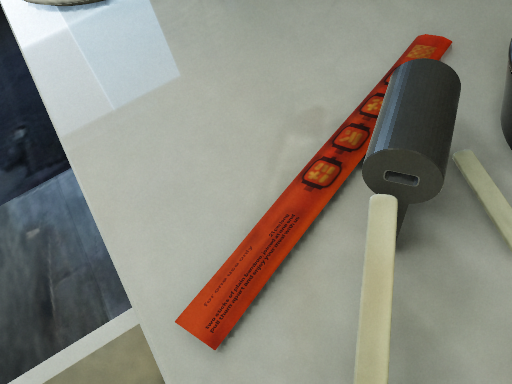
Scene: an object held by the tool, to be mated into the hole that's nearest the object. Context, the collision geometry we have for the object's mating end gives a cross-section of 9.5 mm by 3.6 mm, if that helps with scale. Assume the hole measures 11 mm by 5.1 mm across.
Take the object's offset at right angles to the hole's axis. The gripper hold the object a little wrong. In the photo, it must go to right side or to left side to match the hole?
Right side
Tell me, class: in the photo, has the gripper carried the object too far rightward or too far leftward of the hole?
It has carried it too far leftward.
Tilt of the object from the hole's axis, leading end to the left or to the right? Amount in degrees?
9 degrees left
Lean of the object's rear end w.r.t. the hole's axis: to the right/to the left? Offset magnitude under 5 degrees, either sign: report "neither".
right
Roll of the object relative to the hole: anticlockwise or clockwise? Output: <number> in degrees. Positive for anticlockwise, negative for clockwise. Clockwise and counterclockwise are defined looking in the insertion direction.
1
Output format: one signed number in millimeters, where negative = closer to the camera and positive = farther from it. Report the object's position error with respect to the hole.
1.5
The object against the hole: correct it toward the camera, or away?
toward the camera
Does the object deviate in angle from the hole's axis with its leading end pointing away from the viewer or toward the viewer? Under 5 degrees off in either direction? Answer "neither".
toward
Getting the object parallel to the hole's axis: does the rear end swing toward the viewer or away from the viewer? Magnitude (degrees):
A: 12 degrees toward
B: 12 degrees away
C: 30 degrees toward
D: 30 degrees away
A
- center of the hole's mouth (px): (401, 178)
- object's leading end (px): (383, 195)
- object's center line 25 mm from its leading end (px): (378, 266)
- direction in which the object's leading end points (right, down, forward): [0.18, -0.89, 0.42]
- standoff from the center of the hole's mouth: 8.0 mm
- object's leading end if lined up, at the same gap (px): (396, 195)
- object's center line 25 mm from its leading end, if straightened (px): (367, 256)
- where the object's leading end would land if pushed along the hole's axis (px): (388, 178)
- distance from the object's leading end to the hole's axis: 4.4 mm
